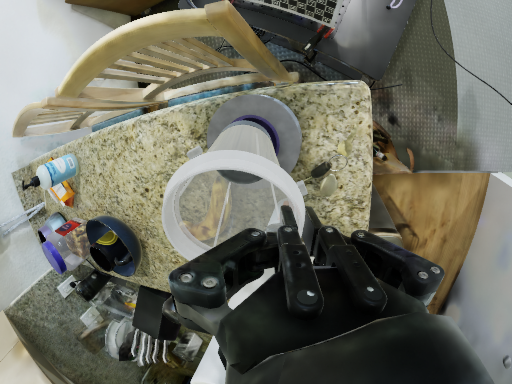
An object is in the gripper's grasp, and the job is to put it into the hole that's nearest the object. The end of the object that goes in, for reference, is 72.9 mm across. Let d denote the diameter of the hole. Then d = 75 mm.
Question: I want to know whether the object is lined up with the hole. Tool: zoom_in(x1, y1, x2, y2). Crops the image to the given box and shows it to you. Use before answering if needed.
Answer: zoom_in(120, 10, 360, 250)
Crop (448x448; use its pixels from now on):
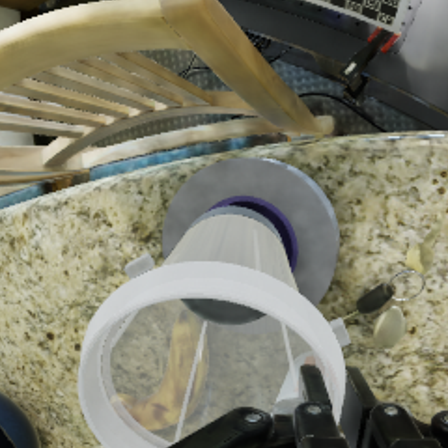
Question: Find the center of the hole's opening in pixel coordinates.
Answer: [244, 249]
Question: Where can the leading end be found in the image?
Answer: [232, 255]
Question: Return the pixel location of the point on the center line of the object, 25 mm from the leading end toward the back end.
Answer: [230, 269]
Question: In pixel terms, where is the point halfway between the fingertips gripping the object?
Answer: [327, 388]
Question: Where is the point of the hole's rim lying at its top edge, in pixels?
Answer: [243, 201]
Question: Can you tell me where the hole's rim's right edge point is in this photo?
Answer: [292, 252]
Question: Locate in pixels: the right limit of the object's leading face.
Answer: [284, 253]
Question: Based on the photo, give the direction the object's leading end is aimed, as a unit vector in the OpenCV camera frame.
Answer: [0.01, -0.53, 0.85]
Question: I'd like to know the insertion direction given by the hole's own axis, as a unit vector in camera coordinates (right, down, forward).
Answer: [0.26, -0.40, 0.88]
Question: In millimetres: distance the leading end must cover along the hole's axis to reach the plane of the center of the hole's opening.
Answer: Can't tell exactly at this size: probably 27 to 61 mm. A closer look would help.
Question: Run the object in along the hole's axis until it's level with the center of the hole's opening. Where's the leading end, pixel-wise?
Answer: [246, 245]
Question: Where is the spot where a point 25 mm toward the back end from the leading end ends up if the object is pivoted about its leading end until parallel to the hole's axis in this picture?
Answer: [220, 263]
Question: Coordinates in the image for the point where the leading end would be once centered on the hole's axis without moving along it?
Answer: [229, 260]
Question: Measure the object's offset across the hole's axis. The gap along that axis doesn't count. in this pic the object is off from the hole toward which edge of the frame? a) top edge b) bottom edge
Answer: a
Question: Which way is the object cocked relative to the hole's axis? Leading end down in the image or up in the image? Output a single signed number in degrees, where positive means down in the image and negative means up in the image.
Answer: -7.8
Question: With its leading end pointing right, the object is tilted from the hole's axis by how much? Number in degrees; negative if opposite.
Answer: -14.1
